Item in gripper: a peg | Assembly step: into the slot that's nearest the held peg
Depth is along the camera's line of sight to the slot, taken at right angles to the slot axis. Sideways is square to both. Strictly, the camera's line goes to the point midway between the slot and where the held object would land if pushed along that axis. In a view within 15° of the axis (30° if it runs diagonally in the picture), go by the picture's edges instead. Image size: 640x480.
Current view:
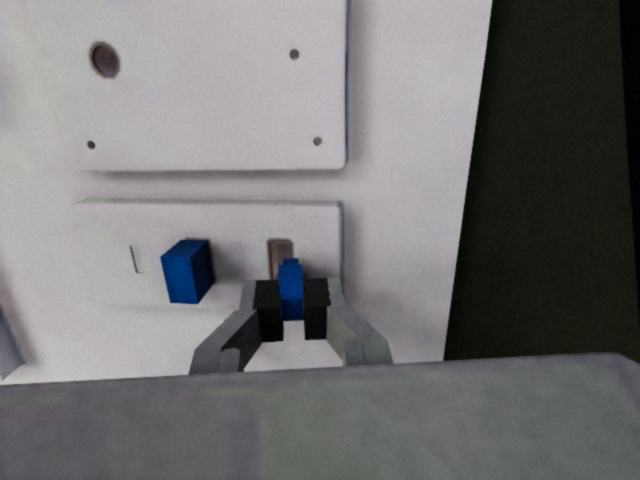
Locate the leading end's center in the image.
[291, 277]
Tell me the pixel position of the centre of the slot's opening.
[280, 263]
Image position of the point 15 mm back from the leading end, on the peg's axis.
[291, 295]
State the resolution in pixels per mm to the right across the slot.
2.3
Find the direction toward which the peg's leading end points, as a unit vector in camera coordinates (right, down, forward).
[-0.07, -0.38, 0.92]
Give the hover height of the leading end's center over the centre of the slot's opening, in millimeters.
2
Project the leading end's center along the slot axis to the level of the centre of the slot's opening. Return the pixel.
[292, 274]
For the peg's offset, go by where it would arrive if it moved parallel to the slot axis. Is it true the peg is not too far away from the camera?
No
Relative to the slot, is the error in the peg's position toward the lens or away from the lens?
Away from the lens
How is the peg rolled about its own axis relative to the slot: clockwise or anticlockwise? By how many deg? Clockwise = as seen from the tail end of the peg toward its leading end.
0.0°
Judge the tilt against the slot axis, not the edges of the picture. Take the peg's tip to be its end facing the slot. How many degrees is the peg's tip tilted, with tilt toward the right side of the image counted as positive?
-9.2°
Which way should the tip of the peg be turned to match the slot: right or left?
Right
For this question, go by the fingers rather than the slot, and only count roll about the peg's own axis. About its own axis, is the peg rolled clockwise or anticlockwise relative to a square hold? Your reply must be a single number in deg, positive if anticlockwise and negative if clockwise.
0.9
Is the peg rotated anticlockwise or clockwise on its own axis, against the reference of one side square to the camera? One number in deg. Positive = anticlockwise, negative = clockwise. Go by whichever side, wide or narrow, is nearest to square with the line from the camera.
3.0
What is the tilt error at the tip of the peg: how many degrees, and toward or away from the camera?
3.8° away from the camera
